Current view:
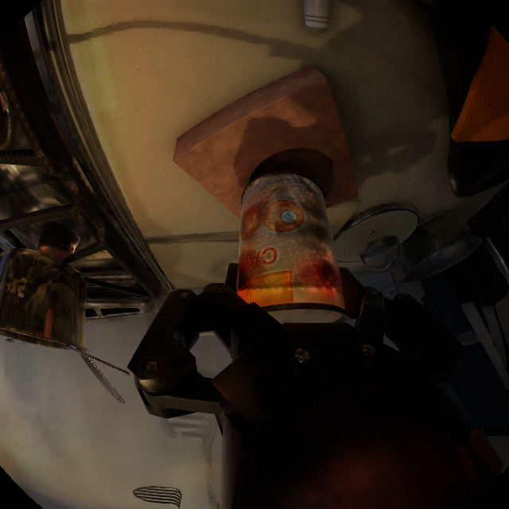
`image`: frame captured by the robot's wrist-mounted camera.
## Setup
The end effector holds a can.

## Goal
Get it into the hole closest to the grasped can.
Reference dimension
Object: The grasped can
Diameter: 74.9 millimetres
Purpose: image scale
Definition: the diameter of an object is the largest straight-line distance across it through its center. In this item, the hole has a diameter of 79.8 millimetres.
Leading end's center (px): (282,202)
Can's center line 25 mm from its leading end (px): (284,224)
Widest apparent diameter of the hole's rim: 90 px
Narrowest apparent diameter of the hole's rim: 61 px
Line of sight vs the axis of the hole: 48°
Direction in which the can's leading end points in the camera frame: [0.01, -0.85, 0.52]
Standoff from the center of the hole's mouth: 8.1 mm
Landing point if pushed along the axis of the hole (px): (280,196)
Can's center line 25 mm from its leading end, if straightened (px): (288,225)
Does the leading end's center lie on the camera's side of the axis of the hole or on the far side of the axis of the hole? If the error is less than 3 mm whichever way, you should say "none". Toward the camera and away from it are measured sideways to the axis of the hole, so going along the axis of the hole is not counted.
Far side
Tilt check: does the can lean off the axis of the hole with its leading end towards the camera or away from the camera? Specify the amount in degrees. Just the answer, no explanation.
6° away
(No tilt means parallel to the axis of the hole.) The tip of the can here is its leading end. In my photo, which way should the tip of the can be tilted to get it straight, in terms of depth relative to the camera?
Toward the camera
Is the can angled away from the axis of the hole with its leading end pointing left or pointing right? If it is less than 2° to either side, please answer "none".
Right
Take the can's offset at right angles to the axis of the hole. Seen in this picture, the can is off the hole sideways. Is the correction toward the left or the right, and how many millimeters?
Toward the right, 14.2 mm
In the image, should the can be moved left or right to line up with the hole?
Right
